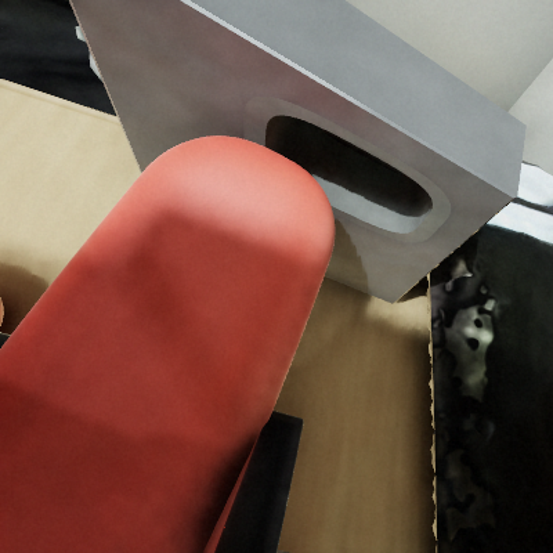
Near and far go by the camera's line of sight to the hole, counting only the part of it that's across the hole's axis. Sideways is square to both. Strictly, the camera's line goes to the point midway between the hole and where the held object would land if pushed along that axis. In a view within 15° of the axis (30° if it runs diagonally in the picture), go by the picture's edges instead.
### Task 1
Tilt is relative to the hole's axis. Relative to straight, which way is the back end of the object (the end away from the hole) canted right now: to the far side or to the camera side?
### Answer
Far side
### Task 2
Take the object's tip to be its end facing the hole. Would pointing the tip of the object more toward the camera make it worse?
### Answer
Yes
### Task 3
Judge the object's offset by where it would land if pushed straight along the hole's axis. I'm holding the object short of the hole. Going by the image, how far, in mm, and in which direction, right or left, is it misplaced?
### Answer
13.8 mm, left
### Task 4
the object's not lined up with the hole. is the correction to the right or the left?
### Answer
to the right
